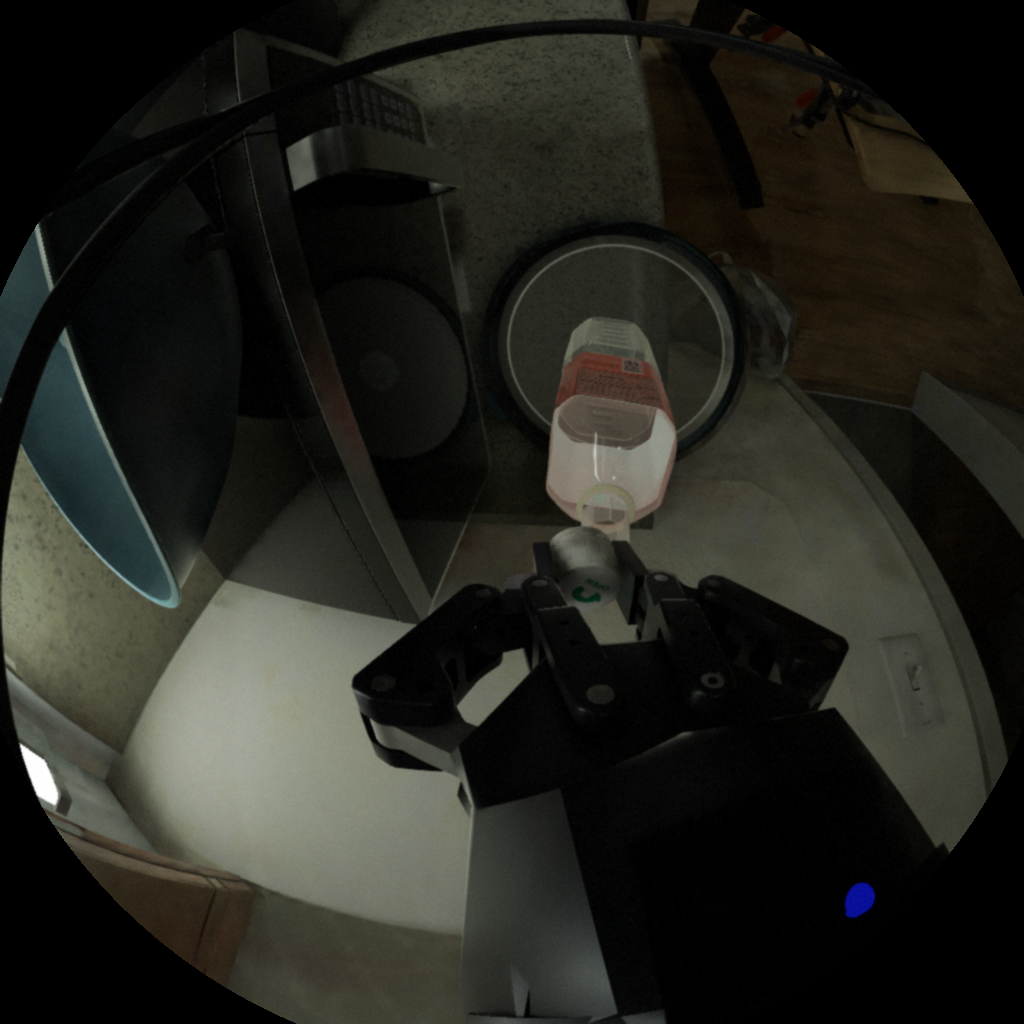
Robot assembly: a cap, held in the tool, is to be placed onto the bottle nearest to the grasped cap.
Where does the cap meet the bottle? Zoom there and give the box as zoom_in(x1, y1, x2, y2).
zoom_in(470, 490, 650, 670)
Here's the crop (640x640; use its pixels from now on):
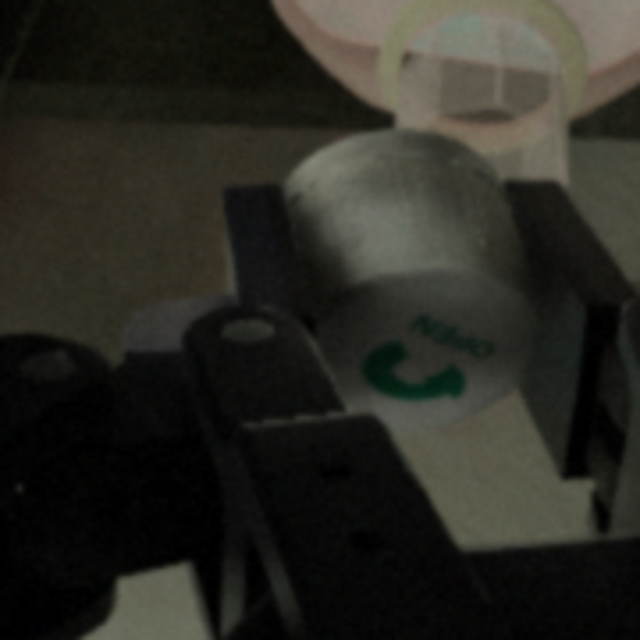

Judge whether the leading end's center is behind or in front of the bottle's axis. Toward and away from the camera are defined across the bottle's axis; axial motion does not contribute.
In front

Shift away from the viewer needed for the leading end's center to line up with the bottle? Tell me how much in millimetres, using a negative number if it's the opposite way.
7
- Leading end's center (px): (384, 221)

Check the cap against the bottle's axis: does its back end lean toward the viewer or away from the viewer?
Toward

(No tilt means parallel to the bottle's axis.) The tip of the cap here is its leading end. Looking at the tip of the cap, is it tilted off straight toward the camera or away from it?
Away

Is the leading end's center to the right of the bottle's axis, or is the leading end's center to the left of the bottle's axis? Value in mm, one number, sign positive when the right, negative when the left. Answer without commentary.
-12

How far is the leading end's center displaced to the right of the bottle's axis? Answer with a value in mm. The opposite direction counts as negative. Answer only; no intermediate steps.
-12
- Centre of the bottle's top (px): (481, 167)

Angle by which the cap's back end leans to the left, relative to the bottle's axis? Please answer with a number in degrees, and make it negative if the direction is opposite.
-13
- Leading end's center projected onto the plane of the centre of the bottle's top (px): (396, 124)
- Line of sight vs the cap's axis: 45°
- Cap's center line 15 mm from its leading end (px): (401, 307)
